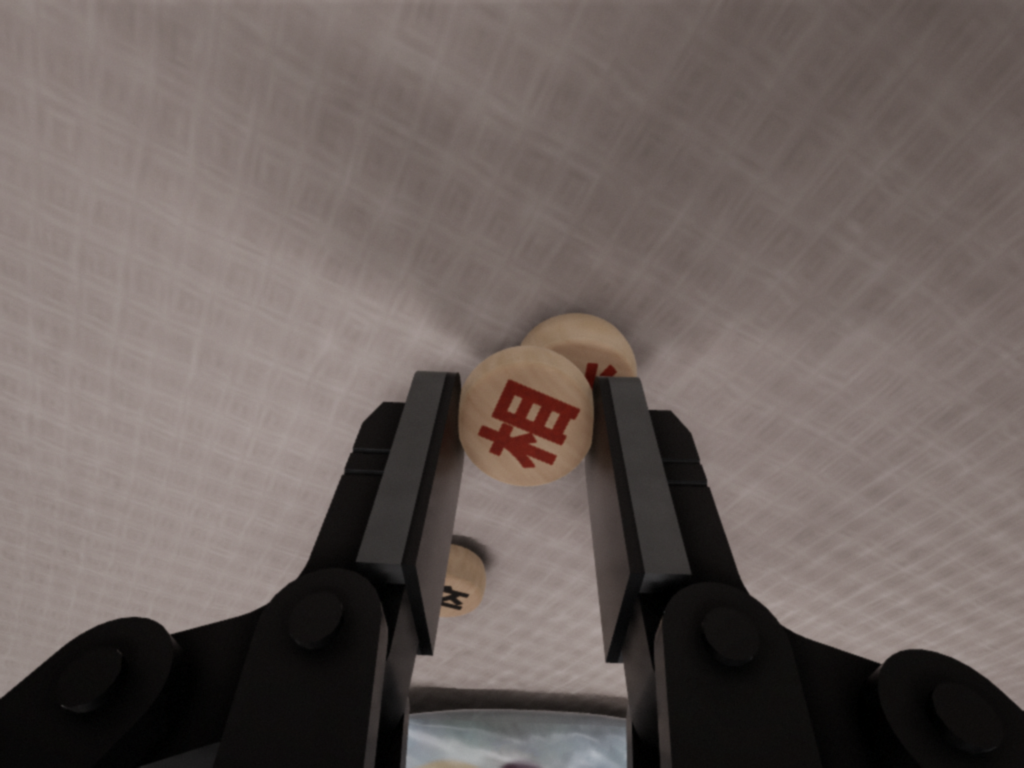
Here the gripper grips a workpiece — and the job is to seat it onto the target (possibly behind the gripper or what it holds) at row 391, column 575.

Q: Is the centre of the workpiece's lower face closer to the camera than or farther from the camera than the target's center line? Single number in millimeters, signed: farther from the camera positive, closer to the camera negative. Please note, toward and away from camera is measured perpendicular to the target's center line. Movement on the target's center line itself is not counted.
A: -1.3

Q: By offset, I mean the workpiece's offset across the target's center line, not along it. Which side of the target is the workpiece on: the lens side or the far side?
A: the lens side

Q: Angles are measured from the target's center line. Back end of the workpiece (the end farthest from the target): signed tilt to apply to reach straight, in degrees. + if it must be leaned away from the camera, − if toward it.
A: 18°

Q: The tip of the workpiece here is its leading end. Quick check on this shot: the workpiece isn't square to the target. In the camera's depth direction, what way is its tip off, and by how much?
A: Away from the camera, 18°

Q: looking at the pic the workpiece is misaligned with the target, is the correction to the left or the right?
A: to the right

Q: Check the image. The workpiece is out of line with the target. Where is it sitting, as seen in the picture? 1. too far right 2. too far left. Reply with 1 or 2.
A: 2
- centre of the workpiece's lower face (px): (526, 404)
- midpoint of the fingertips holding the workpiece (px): (524, 442)
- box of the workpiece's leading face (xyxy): [463, 343, 589, 460]
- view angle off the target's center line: 39°
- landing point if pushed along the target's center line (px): (526, 388)
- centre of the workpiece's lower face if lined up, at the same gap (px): (577, 406)
